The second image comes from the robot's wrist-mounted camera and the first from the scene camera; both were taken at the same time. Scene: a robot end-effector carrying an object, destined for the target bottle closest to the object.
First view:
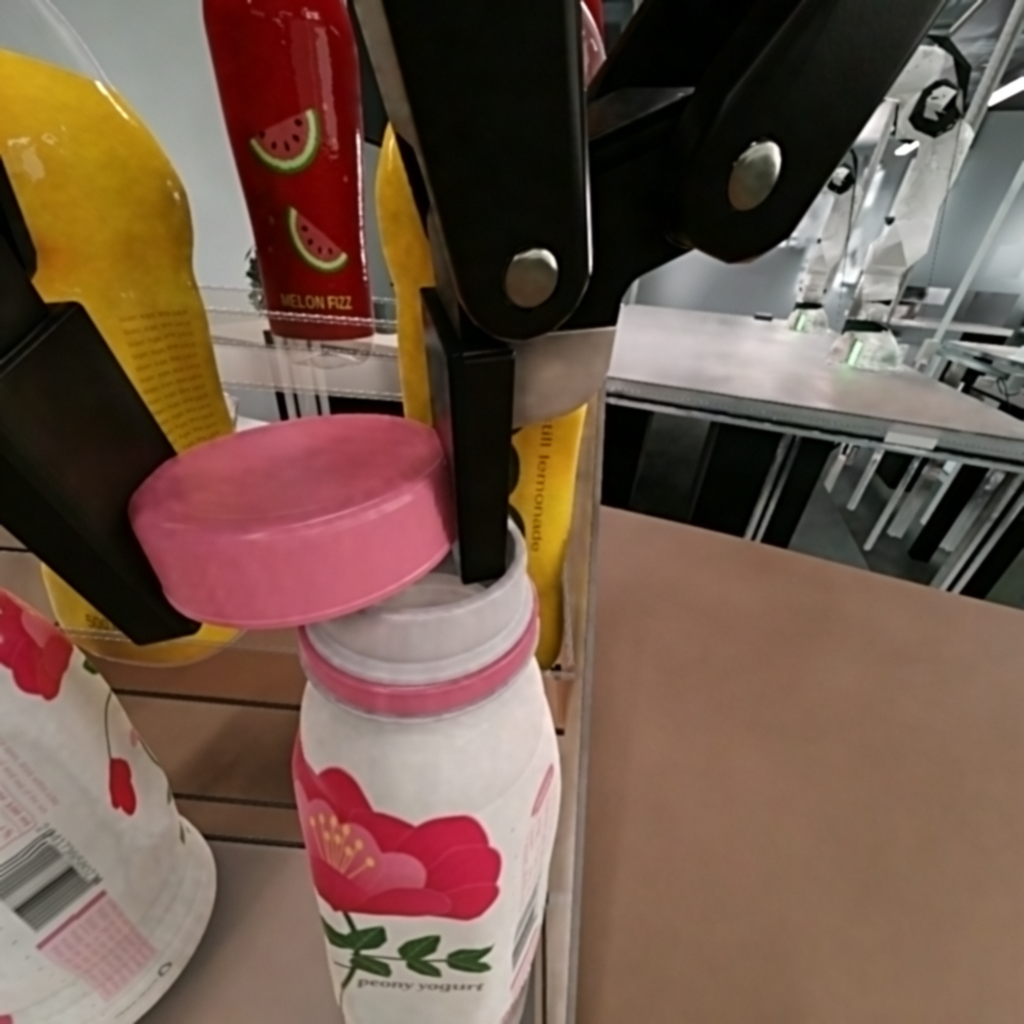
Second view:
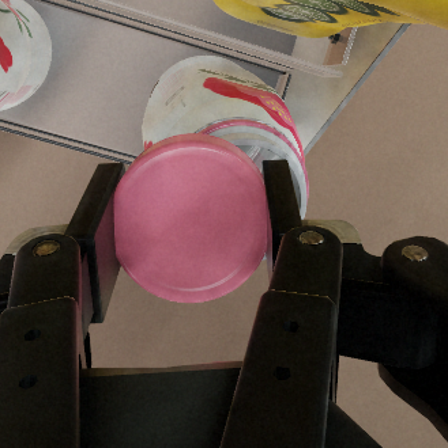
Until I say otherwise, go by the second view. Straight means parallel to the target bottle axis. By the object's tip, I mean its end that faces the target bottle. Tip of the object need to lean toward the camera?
Yes
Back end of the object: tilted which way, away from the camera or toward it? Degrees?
Toward the camera, 3°
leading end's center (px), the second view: (193, 210)
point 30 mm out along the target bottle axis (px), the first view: (412, 348)
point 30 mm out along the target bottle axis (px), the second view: (261, 238)
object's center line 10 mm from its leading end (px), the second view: (190, 221)
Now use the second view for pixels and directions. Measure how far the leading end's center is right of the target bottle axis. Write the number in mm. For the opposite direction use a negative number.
-13.6
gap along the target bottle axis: 3.8 mm
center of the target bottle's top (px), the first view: (421, 542)
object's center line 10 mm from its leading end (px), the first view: (307, 470)
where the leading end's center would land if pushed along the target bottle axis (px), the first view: (328, 552)
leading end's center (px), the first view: (325, 531)
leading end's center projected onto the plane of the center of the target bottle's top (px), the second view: (192, 206)
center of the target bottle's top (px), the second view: (244, 201)
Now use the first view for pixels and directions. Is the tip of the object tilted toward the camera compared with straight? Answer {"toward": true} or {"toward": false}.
{"toward": true}
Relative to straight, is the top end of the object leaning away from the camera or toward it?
It leans 2 degrees away from the camera.
